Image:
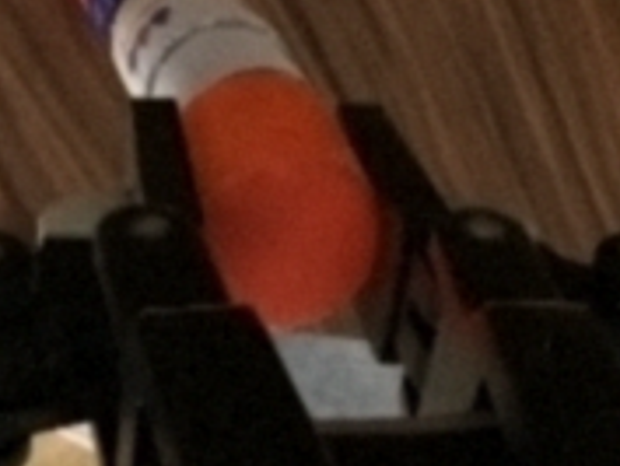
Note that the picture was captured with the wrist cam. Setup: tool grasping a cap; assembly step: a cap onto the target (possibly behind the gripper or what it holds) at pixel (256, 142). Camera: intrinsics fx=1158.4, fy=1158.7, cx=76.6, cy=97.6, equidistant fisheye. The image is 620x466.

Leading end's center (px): (252, 156)
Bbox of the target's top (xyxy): [179, 67, 329, 213]
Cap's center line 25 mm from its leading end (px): (285, 247)
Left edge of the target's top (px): (178, 147)
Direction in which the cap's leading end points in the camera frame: [-0.04, -0.42, 0.91]
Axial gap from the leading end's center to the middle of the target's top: 4 mm
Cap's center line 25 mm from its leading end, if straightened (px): (307, 236)
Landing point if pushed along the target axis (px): (245, 146)
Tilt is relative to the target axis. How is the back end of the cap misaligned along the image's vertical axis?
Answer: Tilted down
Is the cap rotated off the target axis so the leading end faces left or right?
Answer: Right
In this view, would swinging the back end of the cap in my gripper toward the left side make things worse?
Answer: Yes
